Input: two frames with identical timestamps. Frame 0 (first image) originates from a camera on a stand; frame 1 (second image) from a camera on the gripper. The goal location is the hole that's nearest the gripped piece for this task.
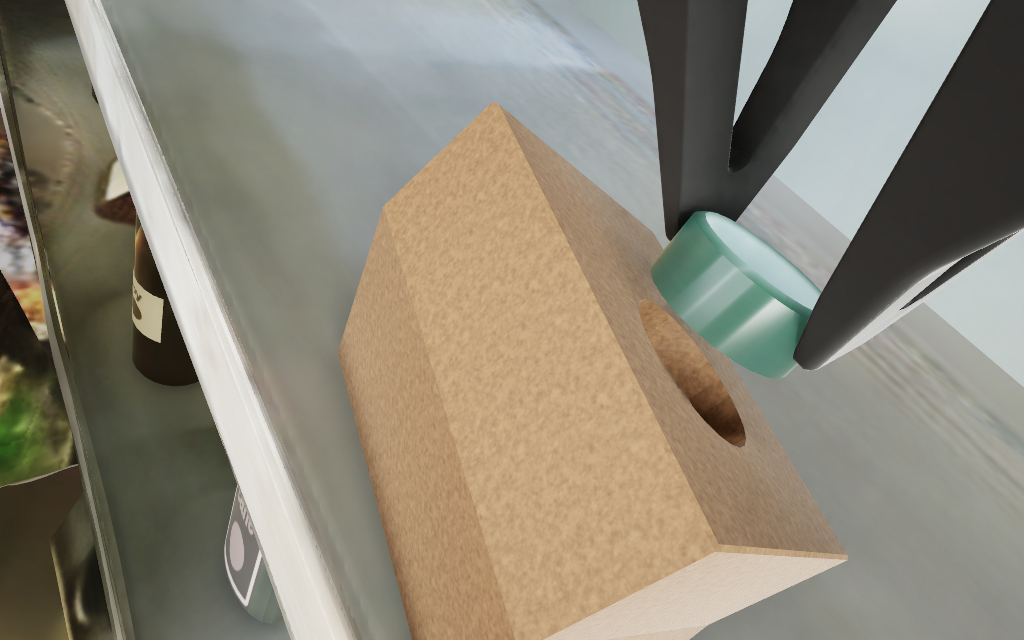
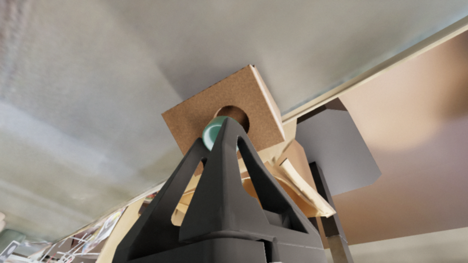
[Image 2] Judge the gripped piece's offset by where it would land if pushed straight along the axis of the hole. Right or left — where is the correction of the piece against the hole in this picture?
Right
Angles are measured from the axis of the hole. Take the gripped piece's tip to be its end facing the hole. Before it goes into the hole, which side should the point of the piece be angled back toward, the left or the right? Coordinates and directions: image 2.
It should be angled back toward the left.
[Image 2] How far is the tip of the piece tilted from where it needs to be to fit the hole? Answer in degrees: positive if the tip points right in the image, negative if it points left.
+2°
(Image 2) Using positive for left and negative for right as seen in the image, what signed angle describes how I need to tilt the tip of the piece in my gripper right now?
2°
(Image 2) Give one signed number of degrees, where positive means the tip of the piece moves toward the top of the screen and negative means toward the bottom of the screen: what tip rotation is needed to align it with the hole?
-15
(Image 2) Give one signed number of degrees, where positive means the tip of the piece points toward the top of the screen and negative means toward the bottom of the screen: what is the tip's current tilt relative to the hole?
15
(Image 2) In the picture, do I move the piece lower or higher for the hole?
Move it higher in the picture.
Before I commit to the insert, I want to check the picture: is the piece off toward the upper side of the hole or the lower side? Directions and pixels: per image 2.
It's off toward the lower side in the picture.
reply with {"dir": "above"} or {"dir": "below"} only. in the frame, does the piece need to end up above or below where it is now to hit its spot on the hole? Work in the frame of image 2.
{"dir": "above"}
